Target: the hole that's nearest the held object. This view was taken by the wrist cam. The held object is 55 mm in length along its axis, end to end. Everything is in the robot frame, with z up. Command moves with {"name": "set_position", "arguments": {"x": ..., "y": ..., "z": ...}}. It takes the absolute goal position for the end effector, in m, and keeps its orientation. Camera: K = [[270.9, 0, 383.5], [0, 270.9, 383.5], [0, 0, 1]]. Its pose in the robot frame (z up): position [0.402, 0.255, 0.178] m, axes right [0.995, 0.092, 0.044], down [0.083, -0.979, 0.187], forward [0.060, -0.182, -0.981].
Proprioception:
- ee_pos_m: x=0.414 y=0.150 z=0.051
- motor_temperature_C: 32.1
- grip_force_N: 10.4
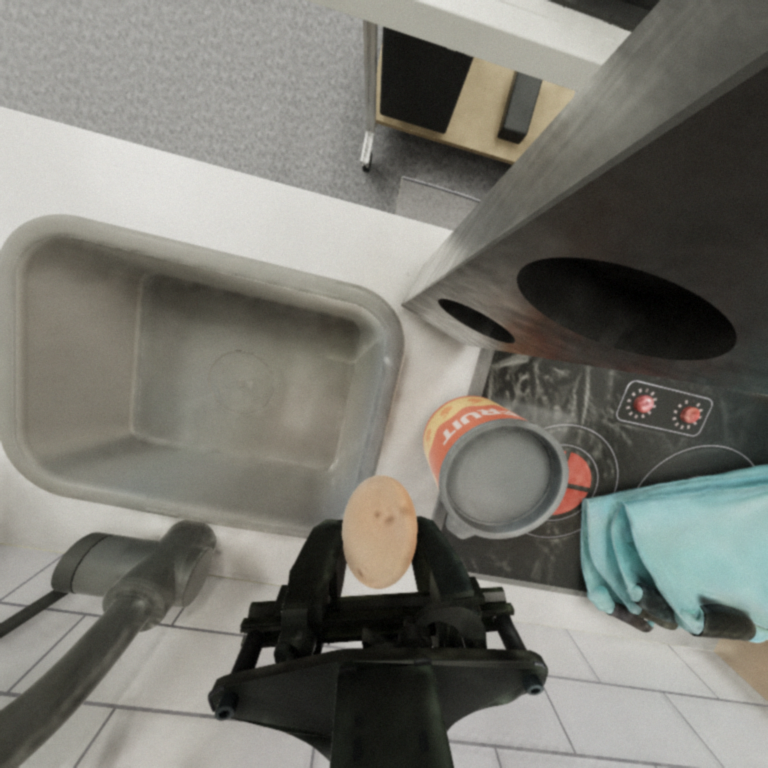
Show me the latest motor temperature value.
32.1 C
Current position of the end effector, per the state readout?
x=0.414 y=0.150 z=0.051
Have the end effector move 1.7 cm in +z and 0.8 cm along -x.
{"name": "set_position", "arguments": {"x": 0.406, "y": 0.150, "z": 0.068}}
